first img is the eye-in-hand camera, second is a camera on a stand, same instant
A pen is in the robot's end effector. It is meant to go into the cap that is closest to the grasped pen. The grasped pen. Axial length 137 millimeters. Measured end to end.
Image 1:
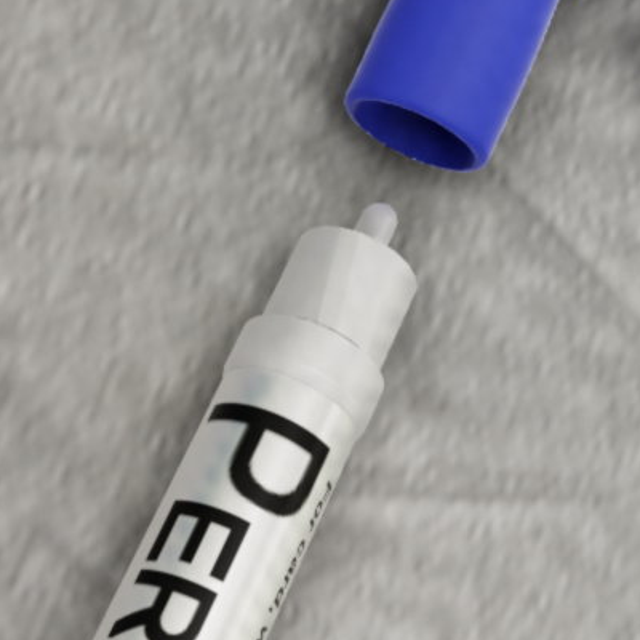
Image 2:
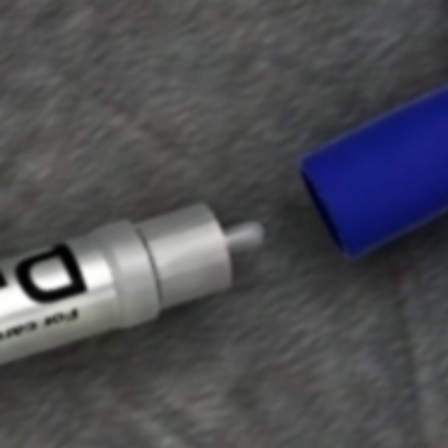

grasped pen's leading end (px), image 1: (385, 206)
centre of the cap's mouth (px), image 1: (413, 135)
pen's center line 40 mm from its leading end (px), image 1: (227, 540)
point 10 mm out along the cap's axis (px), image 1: (375, 218)
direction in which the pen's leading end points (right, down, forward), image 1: [0.36, -0.80, 0.48]
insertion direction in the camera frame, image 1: [0.40, -0.88, 0.24]
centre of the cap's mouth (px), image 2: (322, 210)
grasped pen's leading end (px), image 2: (263, 230)
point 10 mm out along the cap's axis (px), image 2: (261, 241)
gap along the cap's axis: 9.2 mm
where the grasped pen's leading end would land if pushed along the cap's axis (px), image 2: (319, 201)
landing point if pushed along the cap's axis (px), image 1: (421, 129)
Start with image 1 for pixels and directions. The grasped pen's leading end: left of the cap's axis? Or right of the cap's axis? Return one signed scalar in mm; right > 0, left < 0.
0.5
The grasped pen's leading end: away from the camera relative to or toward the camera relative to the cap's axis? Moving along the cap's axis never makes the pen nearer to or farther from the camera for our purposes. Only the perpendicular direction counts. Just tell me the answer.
toward
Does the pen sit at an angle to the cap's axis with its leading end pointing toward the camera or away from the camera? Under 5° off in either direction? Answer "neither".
away
